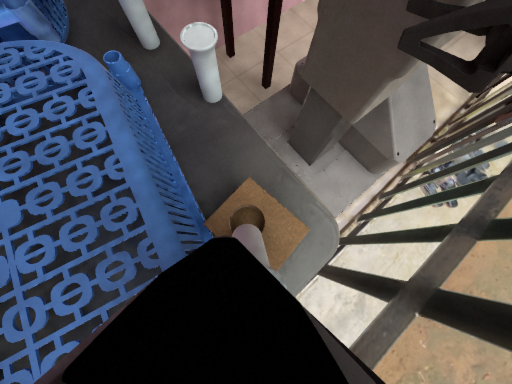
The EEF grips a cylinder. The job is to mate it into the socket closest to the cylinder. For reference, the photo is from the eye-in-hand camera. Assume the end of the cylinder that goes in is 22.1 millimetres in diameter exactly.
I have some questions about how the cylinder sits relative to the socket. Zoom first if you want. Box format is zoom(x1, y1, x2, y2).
zoom(180, 180, 300, 300)
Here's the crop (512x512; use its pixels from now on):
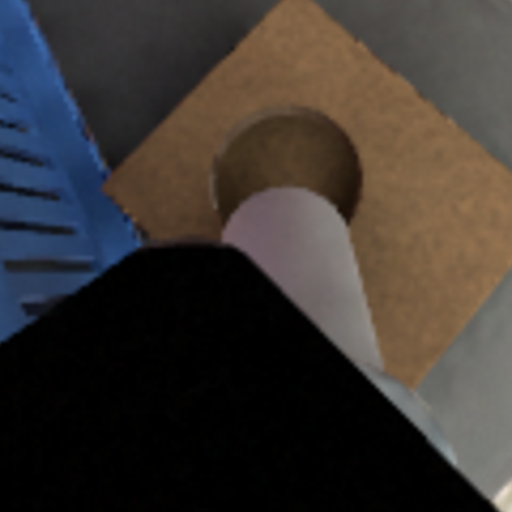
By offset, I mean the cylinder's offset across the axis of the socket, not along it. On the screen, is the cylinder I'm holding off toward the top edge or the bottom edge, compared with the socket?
bottom
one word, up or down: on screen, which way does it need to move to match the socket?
up
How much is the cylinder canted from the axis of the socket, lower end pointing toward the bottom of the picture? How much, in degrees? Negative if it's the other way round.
-23.8
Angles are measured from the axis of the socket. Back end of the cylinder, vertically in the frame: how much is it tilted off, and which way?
23.8°, down
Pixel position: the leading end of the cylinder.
(285, 247)
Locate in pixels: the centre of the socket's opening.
(286, 179)
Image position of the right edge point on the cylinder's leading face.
(349, 246)
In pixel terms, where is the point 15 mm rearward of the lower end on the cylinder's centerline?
(287, 284)
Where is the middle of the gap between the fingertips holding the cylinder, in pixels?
(301, 421)
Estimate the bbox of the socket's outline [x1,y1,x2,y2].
[209, 104, 362, 257]
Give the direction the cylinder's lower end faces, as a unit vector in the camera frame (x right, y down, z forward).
[-0.06, -0.14, 0.99]
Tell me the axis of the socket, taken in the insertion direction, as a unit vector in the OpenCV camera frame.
[-0.04, 0.27, 0.96]
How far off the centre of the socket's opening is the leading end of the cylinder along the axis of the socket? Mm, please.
Unclear from nearly end-on: roughly 1 to 17 mm. A look from the side would help.
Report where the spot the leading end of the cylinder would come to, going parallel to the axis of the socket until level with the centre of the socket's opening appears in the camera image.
(285, 248)
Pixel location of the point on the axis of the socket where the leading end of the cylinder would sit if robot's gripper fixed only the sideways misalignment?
(286, 174)
